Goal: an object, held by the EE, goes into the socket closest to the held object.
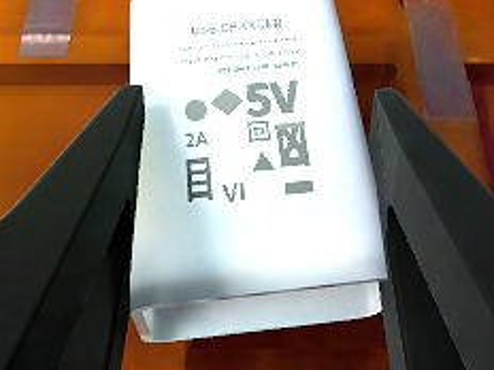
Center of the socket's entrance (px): (304, 189)
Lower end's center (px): (244, 170)
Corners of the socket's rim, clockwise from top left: (198, 61), (396, 62), (439, 350), (187, 350)
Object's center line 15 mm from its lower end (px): (246, 135)
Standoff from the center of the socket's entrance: 8.3 mm
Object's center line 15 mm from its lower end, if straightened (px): (245, 135)
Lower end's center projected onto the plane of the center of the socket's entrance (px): (244, 186)
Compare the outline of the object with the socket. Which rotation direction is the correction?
Clockwise
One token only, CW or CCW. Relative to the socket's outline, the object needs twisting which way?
CW
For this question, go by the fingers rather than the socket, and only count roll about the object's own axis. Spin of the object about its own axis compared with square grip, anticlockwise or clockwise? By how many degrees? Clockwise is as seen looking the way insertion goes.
7 deg anticlockwise
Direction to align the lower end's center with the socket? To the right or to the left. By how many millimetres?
10.3 mm right
